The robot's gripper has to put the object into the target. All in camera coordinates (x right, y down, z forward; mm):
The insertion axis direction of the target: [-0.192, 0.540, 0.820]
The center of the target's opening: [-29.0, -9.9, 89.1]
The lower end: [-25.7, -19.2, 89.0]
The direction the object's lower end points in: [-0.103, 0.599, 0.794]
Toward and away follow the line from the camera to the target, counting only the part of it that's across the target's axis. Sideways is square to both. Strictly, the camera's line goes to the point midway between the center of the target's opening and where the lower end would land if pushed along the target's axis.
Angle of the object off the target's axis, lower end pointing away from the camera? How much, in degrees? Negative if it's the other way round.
-5

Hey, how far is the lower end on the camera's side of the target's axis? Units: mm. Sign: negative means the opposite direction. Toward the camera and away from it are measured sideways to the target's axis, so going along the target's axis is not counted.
-7.0

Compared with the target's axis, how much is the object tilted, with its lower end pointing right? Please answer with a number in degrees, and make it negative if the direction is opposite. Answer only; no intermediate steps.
+4

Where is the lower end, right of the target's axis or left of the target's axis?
right
